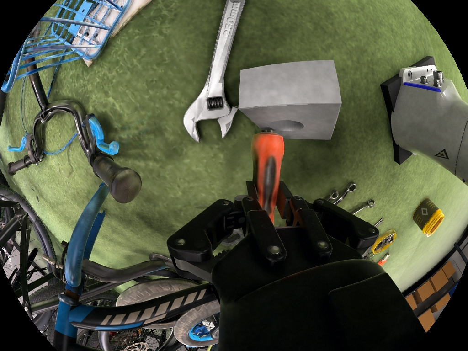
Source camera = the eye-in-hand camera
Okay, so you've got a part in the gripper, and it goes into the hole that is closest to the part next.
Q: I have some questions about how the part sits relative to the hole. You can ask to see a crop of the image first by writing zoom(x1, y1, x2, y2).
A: zoom(220, 80, 380, 240)
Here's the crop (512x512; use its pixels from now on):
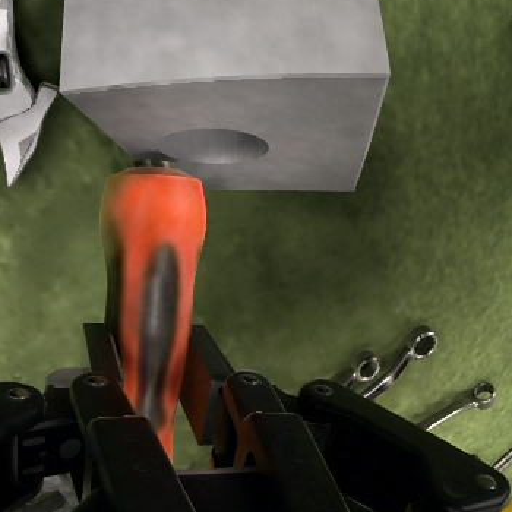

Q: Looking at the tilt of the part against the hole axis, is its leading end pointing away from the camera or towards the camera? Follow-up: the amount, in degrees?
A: Towards, 8°

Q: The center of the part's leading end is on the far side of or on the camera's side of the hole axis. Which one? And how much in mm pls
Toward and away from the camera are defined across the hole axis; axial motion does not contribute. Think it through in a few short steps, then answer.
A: Leading end at (154, 163), hole at (212, 147)
Gap along the axis ≈ 4.4 mm
Pushed straight in, it lands at (154, 149)
Its miss has a component of 3.7 px away from the camera
Scale that way ≈ 1.03 px/mm
Offset = 3.7 / 1.03 = 3.6 mm
Answer: Far side, 3.6 mm
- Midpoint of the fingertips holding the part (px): (141, 351)
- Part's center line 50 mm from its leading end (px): (147, 328)
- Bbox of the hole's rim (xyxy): [156, 128, 268, 163]
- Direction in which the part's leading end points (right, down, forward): [0.03, -0.99, -0.13]
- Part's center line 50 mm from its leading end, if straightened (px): (147, 330)
